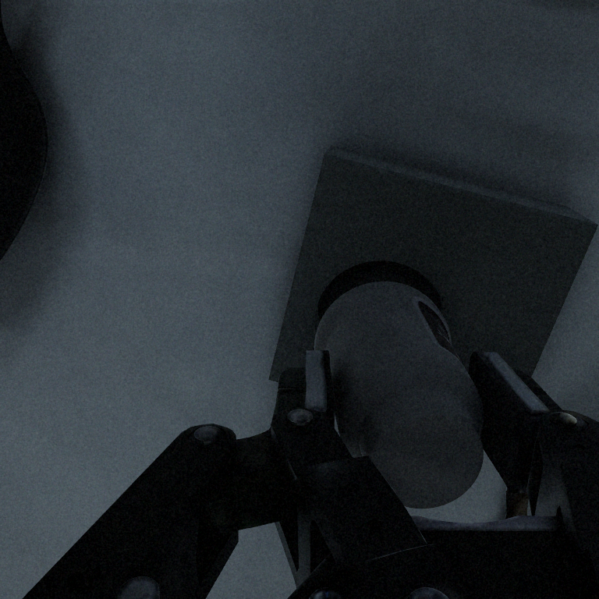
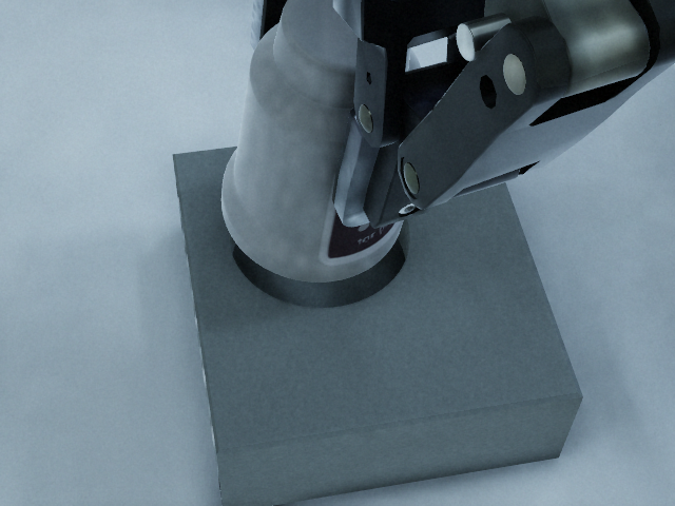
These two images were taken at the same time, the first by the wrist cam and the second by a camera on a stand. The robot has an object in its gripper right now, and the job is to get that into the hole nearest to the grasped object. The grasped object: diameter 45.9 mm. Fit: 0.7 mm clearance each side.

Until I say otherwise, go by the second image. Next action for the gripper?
Swing the object's tail end 5° left and 5° farther from the camera, pivoting on its leading end. Move the object 2 mm right and 1 mm farther from the camera. Then push it straight in.

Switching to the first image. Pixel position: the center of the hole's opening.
(379, 323)

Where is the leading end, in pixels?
(380, 344)

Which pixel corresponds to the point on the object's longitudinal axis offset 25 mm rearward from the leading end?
(391, 375)

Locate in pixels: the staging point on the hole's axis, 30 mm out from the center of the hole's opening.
(379, 359)

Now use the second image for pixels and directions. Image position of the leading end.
(312, 206)

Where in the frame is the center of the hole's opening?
(319, 233)

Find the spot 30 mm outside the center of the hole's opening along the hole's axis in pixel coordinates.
(322, 158)

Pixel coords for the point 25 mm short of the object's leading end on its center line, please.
(323, 148)

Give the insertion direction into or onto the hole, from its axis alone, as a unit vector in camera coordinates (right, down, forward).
[-0.03, 0.59, 0.80]

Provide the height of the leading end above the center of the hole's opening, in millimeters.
13

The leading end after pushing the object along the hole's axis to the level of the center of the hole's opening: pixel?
(311, 237)

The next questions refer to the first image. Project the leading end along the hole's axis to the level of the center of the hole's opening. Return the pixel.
(379, 329)
